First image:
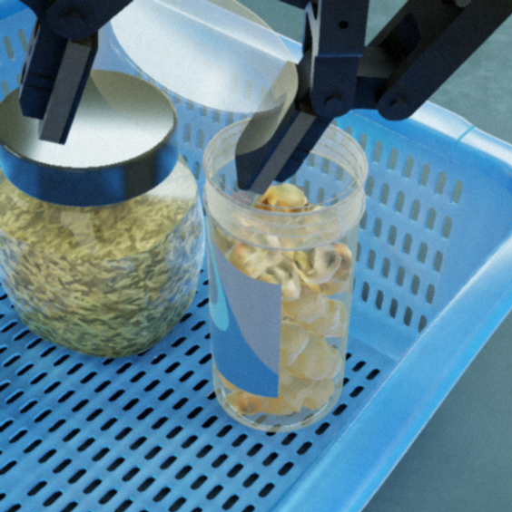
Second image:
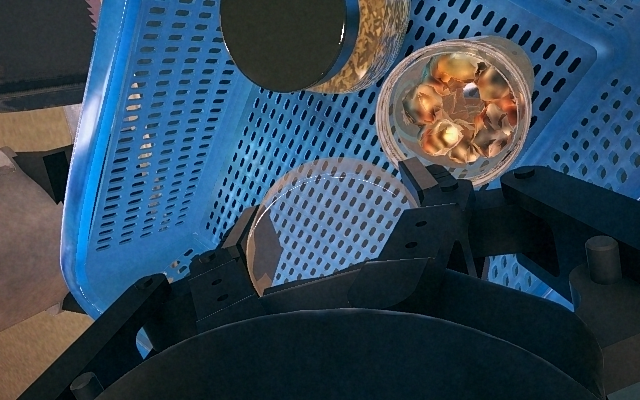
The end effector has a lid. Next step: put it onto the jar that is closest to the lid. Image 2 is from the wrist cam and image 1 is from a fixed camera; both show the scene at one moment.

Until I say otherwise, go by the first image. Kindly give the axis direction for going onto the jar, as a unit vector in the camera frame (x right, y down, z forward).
[-0.15, 0.73, 0.67]

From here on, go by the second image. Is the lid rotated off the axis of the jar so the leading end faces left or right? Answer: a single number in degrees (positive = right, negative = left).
-23

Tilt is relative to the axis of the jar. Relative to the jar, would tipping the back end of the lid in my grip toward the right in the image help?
No

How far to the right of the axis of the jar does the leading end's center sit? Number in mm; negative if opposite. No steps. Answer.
-23.0

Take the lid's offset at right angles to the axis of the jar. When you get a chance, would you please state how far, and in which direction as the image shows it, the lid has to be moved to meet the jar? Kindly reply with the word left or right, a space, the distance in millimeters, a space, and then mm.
right 23.0 mm

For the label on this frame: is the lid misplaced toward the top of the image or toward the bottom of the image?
Bottom

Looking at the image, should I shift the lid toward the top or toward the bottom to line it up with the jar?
Shift it toward the top of the image.

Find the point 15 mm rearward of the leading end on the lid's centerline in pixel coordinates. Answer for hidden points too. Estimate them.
(338, 261)

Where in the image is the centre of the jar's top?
(446, 120)

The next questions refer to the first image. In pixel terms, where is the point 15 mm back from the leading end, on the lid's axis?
(206, 43)

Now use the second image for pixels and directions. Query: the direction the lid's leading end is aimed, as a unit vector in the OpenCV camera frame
[0.03, -0.36, 0.93]

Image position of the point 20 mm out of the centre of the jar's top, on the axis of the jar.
(435, 132)

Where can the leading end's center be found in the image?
(338, 238)

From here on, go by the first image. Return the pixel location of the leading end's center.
(187, 83)

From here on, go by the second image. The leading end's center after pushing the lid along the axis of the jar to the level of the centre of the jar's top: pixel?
(382, 193)

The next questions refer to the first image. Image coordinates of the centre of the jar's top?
(286, 161)

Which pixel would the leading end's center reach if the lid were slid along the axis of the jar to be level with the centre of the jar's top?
(192, 209)

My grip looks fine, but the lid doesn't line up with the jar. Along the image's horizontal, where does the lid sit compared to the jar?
To the left of it.

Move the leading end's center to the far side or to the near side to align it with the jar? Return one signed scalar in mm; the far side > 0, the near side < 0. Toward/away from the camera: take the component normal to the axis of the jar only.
+25.5

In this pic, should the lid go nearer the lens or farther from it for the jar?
Farther

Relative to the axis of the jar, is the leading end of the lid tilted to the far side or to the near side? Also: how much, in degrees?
far side, 5 degrees

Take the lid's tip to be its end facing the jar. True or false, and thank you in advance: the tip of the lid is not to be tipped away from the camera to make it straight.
True
